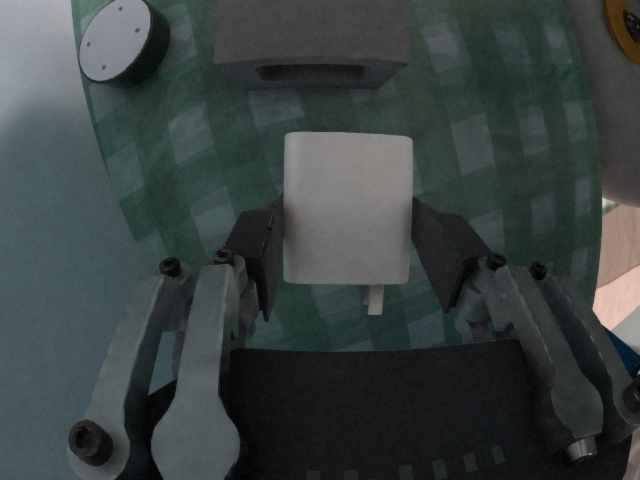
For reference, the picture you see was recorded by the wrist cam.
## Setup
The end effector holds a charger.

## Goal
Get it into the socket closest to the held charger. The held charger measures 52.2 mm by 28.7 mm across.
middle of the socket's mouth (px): [313, 72]
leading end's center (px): [347, 140]
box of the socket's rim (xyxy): [252, 66, 374, 81]
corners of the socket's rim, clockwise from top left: [252, 66], [374, 66], [362, 81], [263, 81]
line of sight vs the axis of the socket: 74 degrees
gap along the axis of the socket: 34.8 mm
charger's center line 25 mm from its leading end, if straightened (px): [347, 196]
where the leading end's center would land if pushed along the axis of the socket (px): [347, 63]
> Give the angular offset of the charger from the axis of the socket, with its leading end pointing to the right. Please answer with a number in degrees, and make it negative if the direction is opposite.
1
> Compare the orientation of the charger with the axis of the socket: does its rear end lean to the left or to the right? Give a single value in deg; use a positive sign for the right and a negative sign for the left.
-1
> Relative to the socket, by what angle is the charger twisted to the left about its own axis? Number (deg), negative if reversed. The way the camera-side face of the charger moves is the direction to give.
2
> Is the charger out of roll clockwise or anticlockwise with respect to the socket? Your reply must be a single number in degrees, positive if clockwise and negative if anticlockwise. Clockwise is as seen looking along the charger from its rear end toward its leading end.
-2
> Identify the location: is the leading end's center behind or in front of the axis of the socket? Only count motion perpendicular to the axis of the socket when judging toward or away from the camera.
in front
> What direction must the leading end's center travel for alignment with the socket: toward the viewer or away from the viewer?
away
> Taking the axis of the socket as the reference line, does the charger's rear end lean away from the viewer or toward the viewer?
toward
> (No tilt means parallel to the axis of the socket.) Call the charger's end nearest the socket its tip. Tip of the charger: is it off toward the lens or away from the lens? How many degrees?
Away from the lens, 10°
